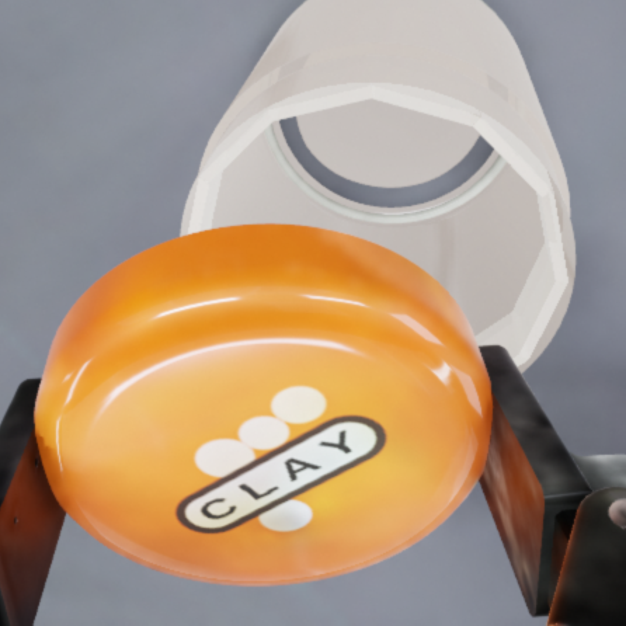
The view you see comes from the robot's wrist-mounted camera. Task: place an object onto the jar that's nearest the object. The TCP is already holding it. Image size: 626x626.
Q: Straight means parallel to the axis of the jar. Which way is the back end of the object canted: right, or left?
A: It's canted right.
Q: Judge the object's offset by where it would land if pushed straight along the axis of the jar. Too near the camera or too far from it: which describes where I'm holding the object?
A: Too far from it.
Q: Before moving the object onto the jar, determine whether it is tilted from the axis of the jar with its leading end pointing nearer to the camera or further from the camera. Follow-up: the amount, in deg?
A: 5° nearer
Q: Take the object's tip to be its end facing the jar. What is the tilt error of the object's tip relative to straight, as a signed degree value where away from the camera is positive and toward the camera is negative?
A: -5°
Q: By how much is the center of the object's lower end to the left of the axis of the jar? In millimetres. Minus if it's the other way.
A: 12.8
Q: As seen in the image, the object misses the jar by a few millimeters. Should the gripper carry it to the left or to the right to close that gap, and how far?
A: To the right, 12.8 mm
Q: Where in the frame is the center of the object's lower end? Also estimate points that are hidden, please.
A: x=264, y=394
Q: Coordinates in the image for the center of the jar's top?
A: x=367, y=271
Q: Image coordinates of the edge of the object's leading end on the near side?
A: x=298, y=220
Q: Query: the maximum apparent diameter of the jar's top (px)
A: 383
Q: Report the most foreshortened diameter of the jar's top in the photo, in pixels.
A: 324
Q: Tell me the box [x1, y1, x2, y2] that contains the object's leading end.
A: [47, 221, 478, 521]
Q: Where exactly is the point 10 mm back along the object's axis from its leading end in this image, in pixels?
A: x=266, y=442
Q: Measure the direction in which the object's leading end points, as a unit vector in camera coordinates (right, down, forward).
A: [-0.04, -0.57, 0.82]
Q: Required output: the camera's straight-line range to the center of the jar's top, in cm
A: 13.5 cm
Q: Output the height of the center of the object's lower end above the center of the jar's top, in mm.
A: 14.1
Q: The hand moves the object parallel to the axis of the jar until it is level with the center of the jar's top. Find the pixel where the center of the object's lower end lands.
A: x=278, y=344
